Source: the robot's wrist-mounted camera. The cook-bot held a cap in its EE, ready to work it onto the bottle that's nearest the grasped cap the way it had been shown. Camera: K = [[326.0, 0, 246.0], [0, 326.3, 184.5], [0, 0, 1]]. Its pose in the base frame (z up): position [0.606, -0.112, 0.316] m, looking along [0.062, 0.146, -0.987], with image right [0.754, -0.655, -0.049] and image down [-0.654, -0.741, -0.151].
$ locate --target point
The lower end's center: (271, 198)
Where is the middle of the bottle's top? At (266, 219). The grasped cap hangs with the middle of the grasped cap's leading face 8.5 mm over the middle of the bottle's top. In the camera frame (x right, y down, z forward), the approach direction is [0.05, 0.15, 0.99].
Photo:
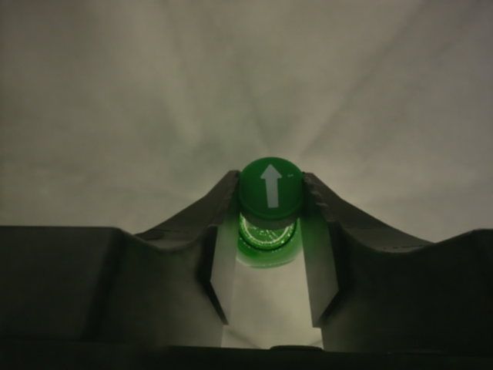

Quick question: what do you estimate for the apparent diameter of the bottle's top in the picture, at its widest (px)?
54
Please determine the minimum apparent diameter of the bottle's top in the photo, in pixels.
52
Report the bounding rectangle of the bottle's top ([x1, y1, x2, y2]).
[240, 192, 293, 246]
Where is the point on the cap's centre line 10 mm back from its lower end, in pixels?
(271, 188)
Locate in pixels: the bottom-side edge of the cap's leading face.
(271, 230)
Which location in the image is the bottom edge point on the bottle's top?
(266, 246)
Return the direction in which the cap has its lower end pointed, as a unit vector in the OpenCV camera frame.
[0.04, 0.46, 0.89]
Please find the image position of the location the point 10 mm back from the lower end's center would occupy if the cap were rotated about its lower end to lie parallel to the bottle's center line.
(271, 196)
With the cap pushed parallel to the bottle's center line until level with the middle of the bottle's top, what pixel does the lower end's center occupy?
(270, 200)
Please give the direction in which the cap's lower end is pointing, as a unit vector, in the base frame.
[-0.21, -0.24, -0.95]
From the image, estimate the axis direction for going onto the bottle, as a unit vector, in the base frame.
[0.00, 0.00, -1.00]
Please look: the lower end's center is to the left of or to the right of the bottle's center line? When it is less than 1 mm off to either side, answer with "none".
right
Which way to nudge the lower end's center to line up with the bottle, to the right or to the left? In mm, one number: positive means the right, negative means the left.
-2
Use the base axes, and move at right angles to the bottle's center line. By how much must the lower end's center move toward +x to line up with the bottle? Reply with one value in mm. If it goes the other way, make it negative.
-7
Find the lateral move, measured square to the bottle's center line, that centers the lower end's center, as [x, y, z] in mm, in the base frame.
[-7.1, -5.2, 0.0]
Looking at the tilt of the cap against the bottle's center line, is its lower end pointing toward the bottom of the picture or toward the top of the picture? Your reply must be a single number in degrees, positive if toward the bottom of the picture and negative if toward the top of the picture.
19
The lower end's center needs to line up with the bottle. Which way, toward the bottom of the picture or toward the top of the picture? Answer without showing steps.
down
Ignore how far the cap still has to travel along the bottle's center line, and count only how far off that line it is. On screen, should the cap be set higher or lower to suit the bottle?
lower
